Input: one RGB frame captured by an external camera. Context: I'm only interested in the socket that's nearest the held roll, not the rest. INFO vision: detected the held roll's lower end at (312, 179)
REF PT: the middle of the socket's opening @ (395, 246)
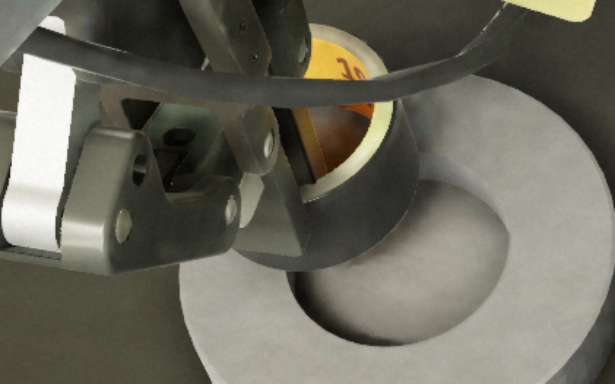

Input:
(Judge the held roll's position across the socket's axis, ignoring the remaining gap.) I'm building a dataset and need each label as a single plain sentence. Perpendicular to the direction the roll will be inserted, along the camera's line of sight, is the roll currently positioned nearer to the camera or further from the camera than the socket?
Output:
It is positioned further from the camera.
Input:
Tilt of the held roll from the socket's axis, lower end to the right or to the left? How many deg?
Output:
Right, 1°
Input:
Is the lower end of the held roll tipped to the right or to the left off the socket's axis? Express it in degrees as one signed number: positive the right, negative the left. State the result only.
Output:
1
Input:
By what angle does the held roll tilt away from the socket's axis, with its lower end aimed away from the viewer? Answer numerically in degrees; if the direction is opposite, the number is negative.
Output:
-1
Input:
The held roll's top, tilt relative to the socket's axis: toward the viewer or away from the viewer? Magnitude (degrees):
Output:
Away, 1°
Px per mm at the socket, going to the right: 4.8
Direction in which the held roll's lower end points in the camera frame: [0.16, 0.56, 0.81]
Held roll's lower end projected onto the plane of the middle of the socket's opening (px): (313, 183)
